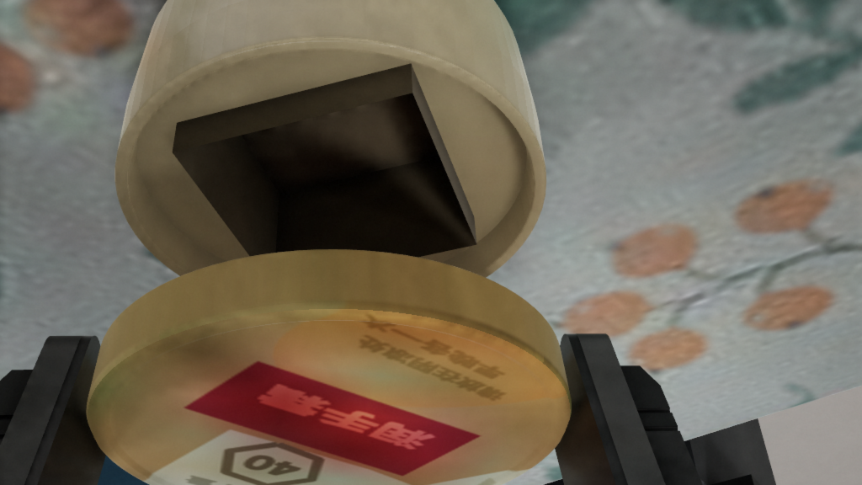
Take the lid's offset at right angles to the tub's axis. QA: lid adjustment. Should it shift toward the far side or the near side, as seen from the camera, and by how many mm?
Near side, 19.8 mm
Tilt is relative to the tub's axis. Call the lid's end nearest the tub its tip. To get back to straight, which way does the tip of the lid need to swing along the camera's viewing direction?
Away from the camera
